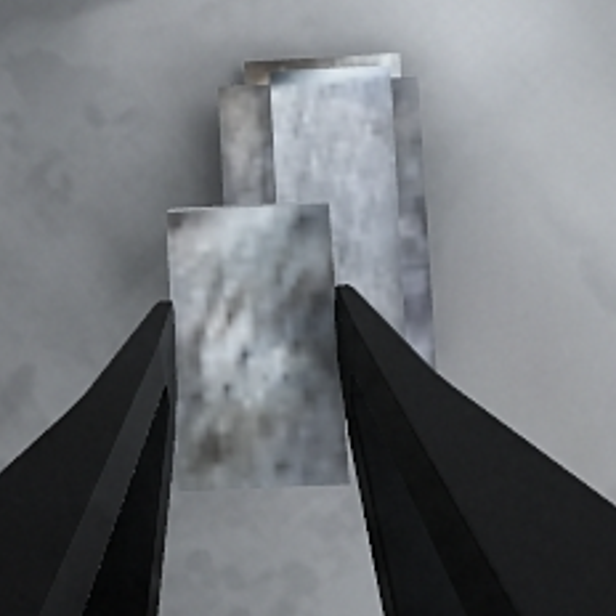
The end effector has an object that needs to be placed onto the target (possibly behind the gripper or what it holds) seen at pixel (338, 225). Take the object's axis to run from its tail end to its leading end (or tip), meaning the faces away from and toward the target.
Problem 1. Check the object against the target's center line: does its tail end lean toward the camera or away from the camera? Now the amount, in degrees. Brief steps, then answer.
If it were straight, the object would be seen about 22° from end-on
It's seen about 18° from end-on
Its tail end leans 22 - 18 = 4° toward the camera, so its leading end points away from the camera
Answer: 4° toward

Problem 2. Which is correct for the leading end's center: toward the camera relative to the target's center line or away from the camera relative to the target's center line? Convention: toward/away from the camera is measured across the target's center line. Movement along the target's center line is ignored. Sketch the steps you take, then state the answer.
Leading end at x=255, y=335, target at x=338, y=225
Gap along the axis ≈ 18.1 mm
Pushed straight on, it lands at x=254, y=304
Its miss has a component of 50.1 px away from the camera
Scale that way ≈ 4.32 px/mm
Offset = 50.1 / 4.32 = 11.6 mm
Answer: away

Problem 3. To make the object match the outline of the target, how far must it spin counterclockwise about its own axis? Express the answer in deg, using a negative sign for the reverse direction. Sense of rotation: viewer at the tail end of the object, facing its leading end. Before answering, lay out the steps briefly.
Across its leading end, its midline runs from x=176, y=339 to x=335, y=332
Matched to the target, that would run from x=175, y=338 to x=335, y=333
So it's rolled about 1° counterclockwise
Answer: -1

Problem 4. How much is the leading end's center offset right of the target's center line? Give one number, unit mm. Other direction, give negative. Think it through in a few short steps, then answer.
Leading end at x=255, y=335, target at x=338, y=225
Gap along the axis ≈ 18.1 mm
Pushed straight on, it lands at x=254, y=304
Its miss has a component of 104.4 px left
Scale that way ≈ 4.26 px/mm
Offset = 104.4 / 4.26 = 24.5 mm
Answer: -24.5
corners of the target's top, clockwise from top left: x=268, y=70, x=390, y=64, x=409, y=384, x=284, y=389
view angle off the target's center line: 14°
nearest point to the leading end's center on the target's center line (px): x=353, y=243
